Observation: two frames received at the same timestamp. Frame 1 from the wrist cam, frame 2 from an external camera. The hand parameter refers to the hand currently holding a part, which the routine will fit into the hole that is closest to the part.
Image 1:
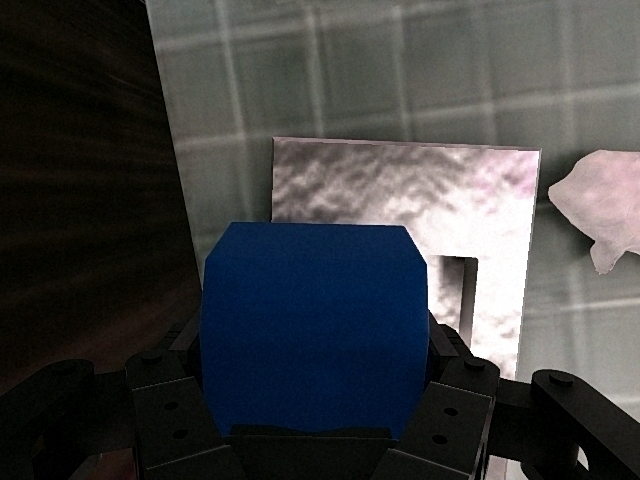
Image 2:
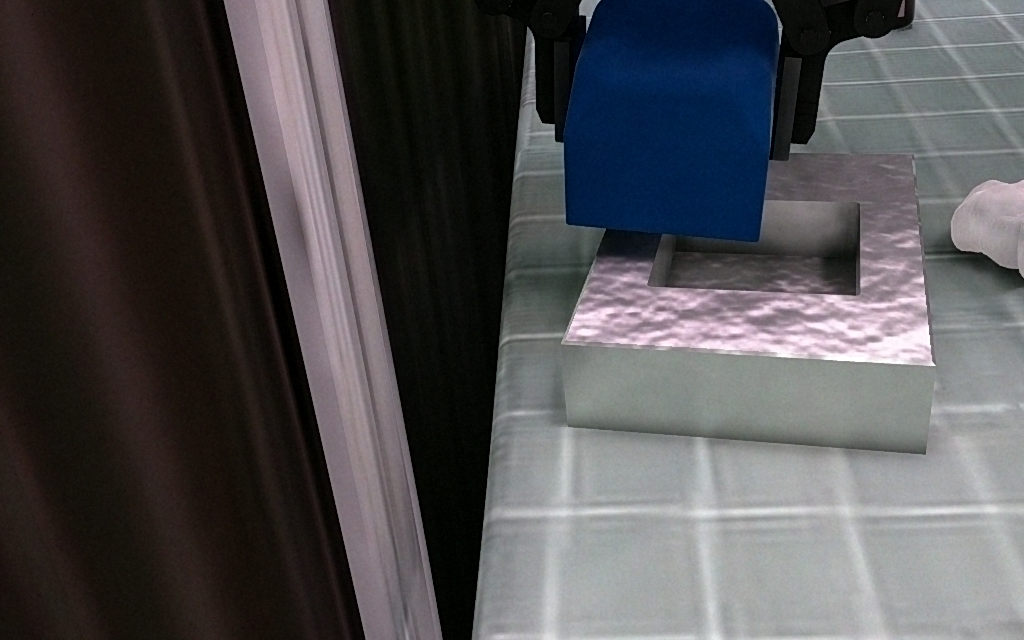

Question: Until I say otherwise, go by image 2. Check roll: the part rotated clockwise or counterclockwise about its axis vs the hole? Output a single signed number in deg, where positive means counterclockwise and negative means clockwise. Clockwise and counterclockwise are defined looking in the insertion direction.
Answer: 1

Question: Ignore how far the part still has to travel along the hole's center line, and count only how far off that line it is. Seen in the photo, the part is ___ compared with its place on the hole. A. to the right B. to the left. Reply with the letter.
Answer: B

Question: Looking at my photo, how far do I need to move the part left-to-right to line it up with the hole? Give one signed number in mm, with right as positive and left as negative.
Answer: +29.2 mm

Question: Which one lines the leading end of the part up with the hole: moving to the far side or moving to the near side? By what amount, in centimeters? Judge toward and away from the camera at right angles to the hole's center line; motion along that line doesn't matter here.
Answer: 1.71 cm to the near side

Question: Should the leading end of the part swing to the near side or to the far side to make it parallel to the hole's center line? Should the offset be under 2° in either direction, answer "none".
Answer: Near side

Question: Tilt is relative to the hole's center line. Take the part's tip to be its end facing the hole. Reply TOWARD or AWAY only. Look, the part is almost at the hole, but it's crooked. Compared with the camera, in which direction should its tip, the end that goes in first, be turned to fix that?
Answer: TOWARD

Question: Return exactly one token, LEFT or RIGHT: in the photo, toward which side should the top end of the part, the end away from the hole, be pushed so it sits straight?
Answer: LEFT

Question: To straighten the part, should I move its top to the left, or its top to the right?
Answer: Top to the left

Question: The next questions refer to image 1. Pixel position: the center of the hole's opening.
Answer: (391, 330)

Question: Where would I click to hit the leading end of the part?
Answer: (316, 303)

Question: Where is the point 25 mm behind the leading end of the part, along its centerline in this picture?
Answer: (314, 337)

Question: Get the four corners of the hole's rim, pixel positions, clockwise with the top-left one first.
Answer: (316, 247), (479, 257), (464, 411), (309, 397)

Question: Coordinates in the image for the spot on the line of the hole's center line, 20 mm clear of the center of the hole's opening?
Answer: (395, 347)

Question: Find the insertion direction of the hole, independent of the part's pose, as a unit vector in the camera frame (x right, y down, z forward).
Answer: [0.09, -0.12, 0.99]

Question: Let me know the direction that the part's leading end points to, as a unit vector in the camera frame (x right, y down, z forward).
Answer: [0.01, -0.32, 0.95]

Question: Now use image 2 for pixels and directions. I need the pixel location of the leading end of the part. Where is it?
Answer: (671, 176)

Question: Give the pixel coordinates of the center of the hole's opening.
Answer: (758, 242)

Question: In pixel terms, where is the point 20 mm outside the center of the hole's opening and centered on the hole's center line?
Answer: (759, 188)

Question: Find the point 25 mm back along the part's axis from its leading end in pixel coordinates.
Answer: (674, 115)

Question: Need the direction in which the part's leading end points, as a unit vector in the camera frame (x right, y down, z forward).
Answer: [0.06, 0.72, 0.69]

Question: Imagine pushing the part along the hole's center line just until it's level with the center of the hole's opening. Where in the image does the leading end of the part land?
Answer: (672, 221)

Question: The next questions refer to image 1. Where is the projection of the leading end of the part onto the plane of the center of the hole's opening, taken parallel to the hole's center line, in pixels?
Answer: (320, 292)

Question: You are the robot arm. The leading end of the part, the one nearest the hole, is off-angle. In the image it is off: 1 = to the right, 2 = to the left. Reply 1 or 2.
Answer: 2

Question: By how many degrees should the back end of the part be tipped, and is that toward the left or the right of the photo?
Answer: 5°, toward the left.
